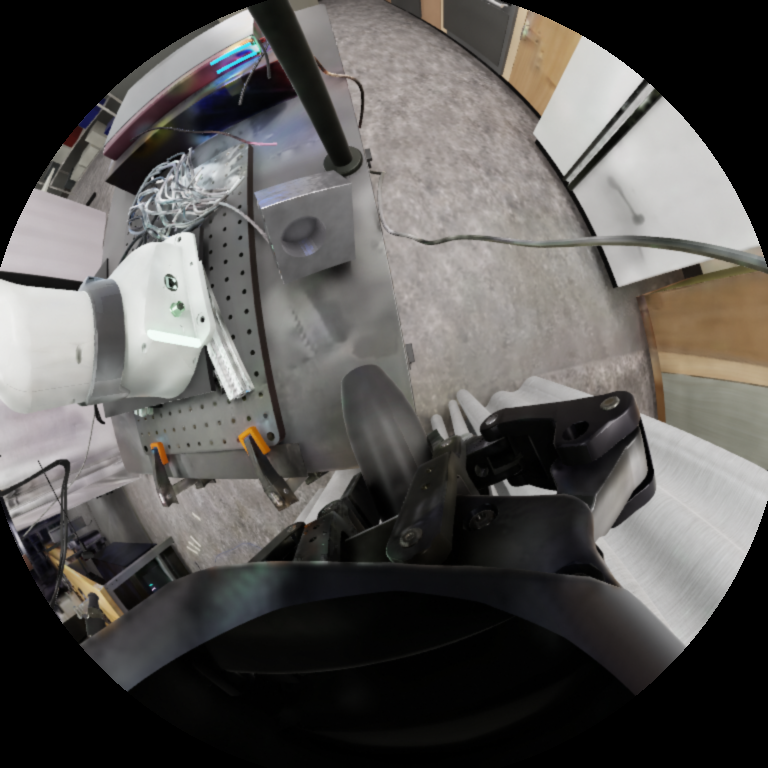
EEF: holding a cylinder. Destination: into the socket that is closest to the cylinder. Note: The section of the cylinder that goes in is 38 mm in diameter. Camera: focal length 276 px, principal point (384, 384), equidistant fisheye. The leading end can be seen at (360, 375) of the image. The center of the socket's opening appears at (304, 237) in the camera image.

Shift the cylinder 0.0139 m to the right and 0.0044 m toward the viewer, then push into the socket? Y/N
No. Swing the cylinder's tail end 5 degrees to the right, pivoting on its leading end. Then make that move, and slide it straight in.

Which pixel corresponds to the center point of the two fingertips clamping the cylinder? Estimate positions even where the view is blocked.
(403, 468)

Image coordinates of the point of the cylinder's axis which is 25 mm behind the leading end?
(376, 413)

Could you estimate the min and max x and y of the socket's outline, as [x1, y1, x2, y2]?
[281, 216, 326, 257]

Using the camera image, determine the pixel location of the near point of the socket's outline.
(294, 219)

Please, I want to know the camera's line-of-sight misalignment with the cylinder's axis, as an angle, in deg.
63

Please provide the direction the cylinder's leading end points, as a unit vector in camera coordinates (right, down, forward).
[-0.38, -0.83, 0.41]

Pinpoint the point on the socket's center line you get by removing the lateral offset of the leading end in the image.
(379, 360)

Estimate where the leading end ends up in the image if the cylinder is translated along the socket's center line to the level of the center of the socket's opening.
(292, 248)

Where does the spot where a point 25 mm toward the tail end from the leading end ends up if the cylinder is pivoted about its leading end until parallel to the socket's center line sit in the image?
(380, 411)
